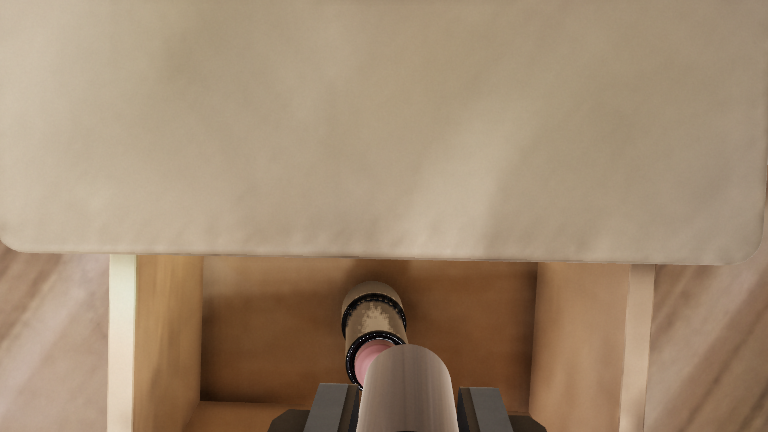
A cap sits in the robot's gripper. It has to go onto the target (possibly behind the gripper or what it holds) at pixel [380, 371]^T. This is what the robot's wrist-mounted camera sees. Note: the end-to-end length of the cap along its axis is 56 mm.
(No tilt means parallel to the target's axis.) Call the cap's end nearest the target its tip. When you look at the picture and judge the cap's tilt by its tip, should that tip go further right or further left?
The tip should go further left.

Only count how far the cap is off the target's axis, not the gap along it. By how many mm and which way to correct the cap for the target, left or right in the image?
5.4 mm left
